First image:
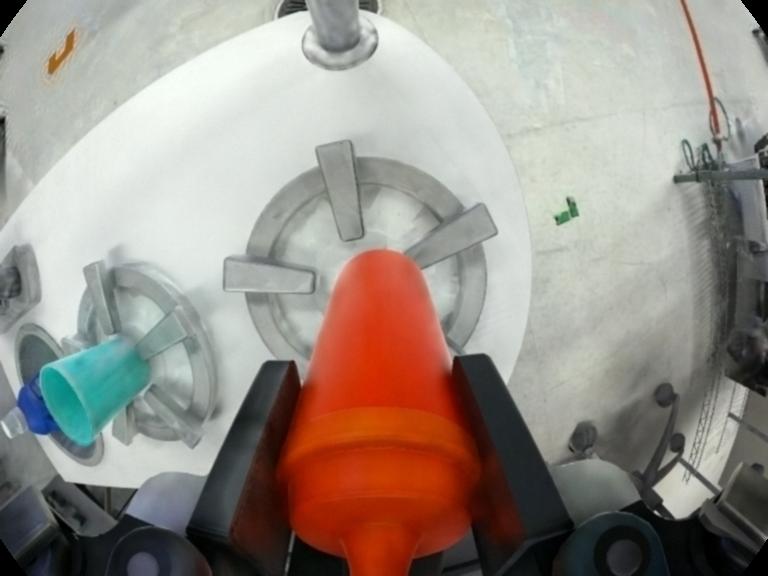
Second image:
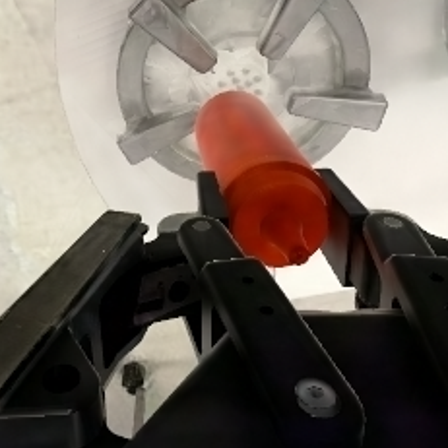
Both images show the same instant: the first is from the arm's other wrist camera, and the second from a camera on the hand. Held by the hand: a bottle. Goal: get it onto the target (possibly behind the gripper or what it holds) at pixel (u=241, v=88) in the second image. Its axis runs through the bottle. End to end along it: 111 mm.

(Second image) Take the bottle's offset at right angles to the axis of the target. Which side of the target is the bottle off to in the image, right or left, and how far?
Left, 8.3 mm

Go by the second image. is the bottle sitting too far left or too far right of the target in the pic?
too far left

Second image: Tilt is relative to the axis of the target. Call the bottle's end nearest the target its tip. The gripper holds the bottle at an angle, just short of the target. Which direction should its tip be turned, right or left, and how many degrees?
Right, 5 degrees

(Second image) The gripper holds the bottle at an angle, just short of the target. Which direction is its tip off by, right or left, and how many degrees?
Left, 5 degrees

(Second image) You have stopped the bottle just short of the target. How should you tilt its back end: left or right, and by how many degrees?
Left, 5°

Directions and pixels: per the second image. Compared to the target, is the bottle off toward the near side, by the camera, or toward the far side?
Toward the far side, 1.0 mm.

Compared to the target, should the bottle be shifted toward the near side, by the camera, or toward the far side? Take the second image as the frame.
Toward the near side, 1.0 mm.

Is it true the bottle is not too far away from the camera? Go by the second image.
No

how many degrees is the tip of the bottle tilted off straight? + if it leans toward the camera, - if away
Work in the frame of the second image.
-12°

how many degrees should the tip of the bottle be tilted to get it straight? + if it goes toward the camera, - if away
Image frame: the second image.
+12°
